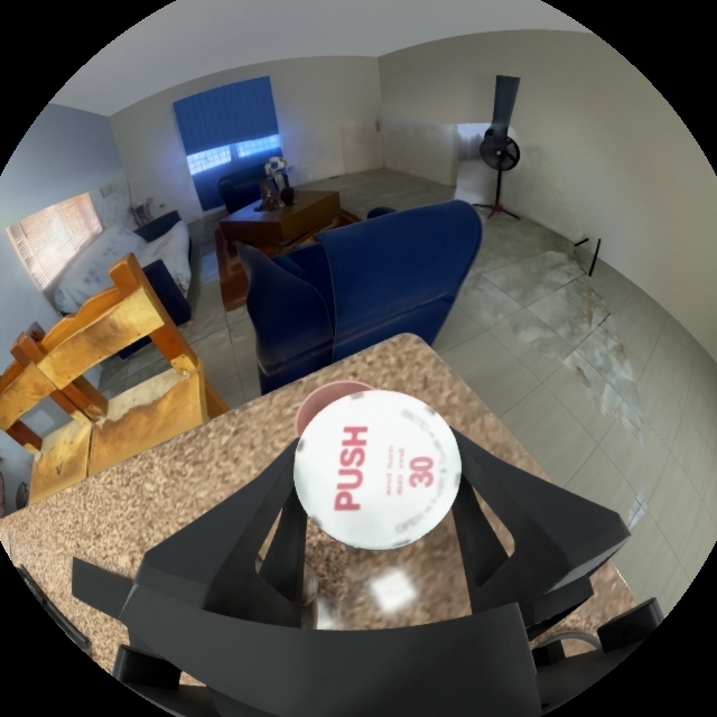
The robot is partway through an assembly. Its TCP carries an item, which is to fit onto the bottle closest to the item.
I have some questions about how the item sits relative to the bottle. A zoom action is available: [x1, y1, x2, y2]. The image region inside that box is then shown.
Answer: [220, 320, 560, 660]
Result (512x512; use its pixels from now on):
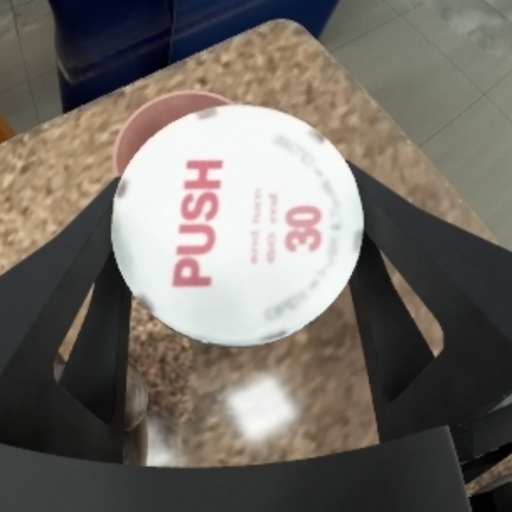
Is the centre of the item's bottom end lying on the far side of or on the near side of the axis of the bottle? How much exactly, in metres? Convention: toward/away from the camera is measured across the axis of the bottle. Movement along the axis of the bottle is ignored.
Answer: Near side, 0.0363 m
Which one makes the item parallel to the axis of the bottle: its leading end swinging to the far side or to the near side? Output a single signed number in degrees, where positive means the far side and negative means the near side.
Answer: -4.3
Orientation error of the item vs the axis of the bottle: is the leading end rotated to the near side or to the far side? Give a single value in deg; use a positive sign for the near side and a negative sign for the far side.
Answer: -4.3
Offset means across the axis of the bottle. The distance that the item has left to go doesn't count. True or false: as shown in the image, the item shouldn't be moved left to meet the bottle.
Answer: False
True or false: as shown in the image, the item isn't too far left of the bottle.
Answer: True
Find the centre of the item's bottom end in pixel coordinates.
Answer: [237, 230]
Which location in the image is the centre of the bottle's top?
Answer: [185, 150]
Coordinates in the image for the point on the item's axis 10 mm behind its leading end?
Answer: [236, 220]
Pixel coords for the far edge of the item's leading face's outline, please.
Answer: [212, 128]
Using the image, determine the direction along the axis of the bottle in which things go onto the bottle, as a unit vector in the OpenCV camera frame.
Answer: [0.09, 0.66, 0.75]
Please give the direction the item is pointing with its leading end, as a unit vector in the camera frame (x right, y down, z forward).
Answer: [0.07, 0.60, 0.80]
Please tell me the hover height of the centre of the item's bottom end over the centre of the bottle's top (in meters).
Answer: 0.0191 m
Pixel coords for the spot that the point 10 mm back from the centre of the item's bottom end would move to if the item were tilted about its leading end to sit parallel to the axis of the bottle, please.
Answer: [236, 216]
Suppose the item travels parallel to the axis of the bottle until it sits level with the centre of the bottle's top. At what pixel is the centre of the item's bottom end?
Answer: [239, 249]
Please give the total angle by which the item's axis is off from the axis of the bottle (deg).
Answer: 4.3°
